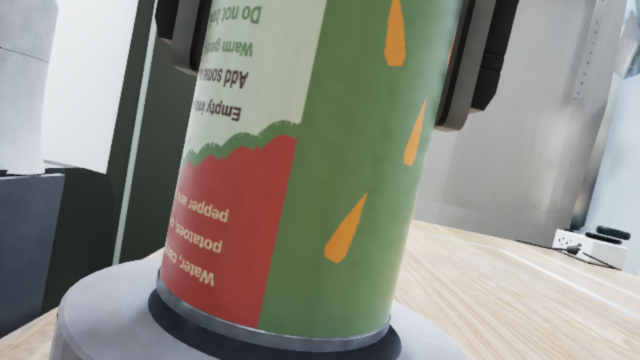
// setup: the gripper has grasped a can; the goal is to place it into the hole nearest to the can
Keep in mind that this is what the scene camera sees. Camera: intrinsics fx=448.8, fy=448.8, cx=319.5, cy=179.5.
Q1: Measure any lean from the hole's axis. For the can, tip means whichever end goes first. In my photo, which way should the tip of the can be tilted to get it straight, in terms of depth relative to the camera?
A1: Toward the camera
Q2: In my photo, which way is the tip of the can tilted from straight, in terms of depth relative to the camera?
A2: Away from the camera
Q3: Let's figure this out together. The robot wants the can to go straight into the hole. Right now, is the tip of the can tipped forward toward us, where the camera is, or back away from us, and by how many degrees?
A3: Back away from us, 2 degrees.
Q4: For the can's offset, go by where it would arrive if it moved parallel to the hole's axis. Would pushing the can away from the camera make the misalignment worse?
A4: Yes
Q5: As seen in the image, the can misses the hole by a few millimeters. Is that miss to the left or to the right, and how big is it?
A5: To the left, 1.8 mm
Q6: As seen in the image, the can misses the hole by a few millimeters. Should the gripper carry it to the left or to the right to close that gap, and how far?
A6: To the right, 1.8 mm
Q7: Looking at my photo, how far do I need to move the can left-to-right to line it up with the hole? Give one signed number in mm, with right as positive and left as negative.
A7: +1.8 mm
